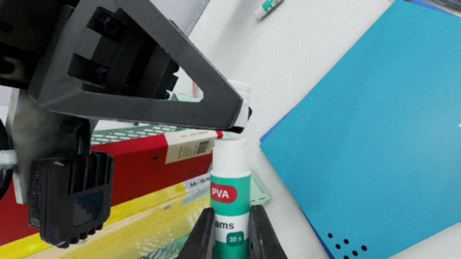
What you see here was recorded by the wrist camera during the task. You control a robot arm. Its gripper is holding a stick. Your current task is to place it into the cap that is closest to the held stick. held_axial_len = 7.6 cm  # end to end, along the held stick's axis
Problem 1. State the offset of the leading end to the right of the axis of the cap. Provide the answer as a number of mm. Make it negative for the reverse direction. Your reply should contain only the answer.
3

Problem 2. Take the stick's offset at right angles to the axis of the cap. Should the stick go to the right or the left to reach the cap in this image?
The left

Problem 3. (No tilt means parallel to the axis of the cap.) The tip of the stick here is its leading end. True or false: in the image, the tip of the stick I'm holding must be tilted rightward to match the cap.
True

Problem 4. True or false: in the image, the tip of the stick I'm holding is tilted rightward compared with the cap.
False

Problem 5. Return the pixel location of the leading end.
(230, 139)

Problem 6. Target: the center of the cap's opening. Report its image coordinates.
(226, 125)

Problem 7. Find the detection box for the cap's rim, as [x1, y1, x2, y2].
[208, 122, 244, 127]

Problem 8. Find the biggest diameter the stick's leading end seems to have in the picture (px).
33 px

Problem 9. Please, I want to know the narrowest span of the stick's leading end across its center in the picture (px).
2 px

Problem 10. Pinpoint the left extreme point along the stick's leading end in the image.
(214, 139)

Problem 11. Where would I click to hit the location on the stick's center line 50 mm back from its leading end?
(230, 242)

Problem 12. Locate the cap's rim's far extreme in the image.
(226, 125)

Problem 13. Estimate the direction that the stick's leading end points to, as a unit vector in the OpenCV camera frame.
[0.01, -1.00, -0.01]

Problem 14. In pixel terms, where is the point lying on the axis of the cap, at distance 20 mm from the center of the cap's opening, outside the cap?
(221, 165)

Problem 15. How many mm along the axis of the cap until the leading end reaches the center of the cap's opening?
6 mm

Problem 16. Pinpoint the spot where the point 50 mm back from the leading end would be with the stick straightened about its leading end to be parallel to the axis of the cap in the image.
(218, 242)

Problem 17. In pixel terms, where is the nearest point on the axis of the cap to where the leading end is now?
(224, 138)

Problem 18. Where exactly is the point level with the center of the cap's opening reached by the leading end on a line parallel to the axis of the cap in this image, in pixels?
(232, 125)
